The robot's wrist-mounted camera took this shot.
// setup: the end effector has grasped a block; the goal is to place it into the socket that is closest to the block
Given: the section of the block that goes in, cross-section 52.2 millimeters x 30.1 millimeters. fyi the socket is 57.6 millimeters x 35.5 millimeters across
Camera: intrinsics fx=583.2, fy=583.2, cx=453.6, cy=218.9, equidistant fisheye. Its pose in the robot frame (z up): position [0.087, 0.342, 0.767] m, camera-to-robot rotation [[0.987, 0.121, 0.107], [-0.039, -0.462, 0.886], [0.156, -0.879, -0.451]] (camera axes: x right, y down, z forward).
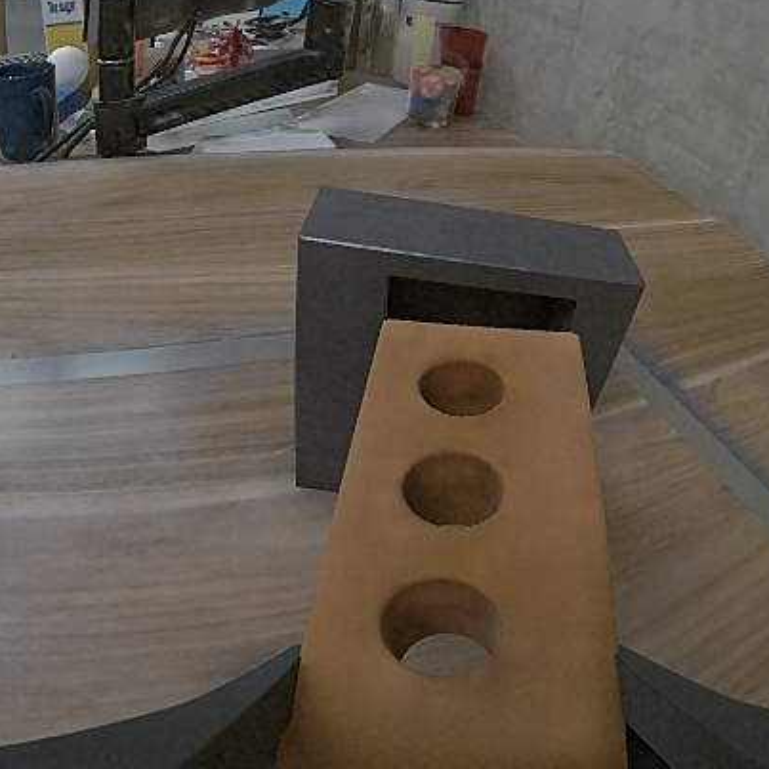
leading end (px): (481,368)
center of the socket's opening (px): (476,337)
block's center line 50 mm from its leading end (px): (471,528)
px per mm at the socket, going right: 3.4
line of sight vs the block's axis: 44 degrees
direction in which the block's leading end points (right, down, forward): [0.08, -0.48, 0.87]
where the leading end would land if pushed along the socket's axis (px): (478,326)
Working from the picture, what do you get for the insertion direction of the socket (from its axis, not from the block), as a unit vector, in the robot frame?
[0.02, 1.00, 0.00]
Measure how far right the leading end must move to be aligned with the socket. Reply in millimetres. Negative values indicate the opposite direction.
-0.8
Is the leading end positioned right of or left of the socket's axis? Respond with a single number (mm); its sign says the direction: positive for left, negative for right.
-0.8
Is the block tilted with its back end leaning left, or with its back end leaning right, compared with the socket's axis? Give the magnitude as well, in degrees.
left, 5 degrees
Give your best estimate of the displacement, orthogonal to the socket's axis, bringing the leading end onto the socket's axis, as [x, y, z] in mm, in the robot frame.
[0.2, 0.0, -4.1]
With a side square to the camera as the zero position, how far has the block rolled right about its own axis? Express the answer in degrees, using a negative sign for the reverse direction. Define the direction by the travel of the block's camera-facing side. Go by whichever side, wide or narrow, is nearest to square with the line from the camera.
1
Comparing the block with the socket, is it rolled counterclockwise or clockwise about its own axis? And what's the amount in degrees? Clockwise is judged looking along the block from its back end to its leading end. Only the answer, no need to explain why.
counterclockwise, 8 degrees
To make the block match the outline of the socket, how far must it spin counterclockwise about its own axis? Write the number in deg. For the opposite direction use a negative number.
-8
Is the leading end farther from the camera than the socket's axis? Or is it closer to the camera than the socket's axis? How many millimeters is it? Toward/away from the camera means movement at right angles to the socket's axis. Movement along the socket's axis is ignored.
closer, 4.0 mm
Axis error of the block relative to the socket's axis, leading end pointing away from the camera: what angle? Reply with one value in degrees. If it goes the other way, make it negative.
-1
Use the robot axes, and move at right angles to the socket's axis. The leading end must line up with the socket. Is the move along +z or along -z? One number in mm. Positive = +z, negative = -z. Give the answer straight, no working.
-4.1
